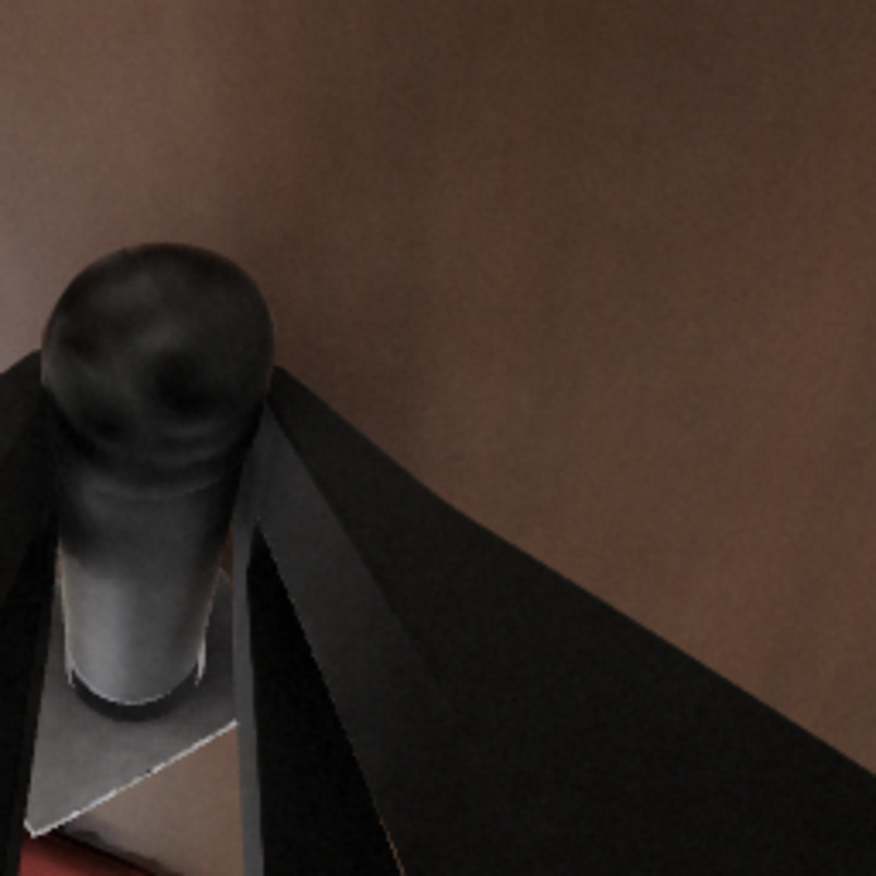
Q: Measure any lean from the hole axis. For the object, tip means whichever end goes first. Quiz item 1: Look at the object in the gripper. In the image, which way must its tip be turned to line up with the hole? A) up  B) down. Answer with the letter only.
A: A
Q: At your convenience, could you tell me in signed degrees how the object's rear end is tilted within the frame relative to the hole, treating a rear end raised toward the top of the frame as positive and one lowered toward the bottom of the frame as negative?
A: +14.9°
